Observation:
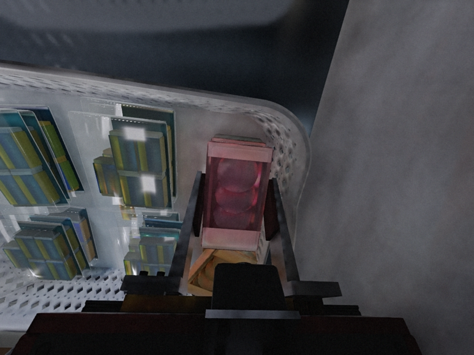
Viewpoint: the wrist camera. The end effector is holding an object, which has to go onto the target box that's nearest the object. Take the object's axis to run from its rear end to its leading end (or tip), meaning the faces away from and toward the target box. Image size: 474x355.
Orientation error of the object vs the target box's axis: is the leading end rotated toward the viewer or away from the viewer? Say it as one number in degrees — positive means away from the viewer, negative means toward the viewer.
11.1
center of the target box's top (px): [233, 185]
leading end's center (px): [234, 192]
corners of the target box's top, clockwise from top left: [210, 136], [267, 142], [251, 223], [206, 219]
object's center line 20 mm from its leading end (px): [234, 200]
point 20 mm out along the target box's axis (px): [233, 196]
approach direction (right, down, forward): [-0.02, -0.43, 0.90]
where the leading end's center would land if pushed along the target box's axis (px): [234, 185]
